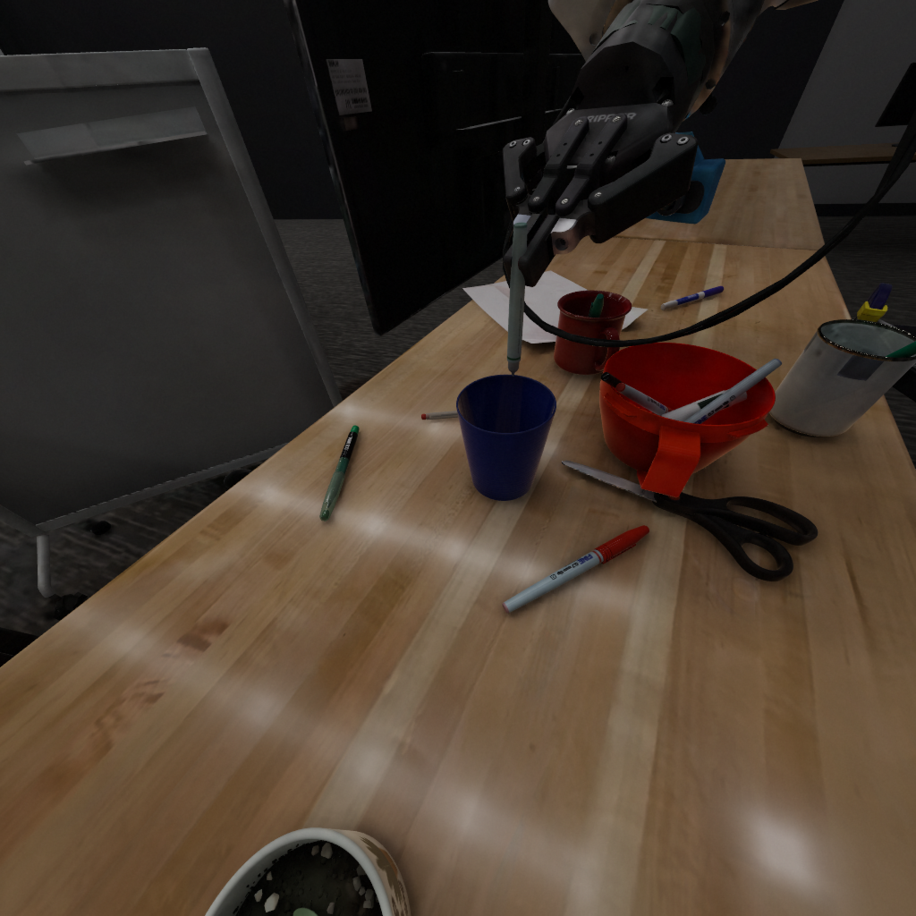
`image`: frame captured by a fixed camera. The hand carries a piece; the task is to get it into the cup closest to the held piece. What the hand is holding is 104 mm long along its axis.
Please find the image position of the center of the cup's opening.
[505, 401]
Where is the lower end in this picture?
[512, 376]
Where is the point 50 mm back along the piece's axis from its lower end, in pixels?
[516, 314]
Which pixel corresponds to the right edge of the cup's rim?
[554, 402]
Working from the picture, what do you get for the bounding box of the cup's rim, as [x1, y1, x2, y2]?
[458, 375, 554, 432]
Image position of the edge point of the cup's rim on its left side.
[458, 400]
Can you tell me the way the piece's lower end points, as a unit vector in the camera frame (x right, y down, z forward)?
[0.07, 0.70, 0.71]
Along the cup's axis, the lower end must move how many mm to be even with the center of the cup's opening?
17.2 mm
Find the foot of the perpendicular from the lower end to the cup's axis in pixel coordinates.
[506, 383]
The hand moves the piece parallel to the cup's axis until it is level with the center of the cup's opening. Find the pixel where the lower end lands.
[511, 393]
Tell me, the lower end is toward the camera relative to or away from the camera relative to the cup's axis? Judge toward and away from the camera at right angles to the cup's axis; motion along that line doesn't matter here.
away
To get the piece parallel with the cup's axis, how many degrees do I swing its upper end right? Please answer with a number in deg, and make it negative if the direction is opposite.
0
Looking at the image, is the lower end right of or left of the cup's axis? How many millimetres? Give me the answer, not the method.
right, 5.0 mm
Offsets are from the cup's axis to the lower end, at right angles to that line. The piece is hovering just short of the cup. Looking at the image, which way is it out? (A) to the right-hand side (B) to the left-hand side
A
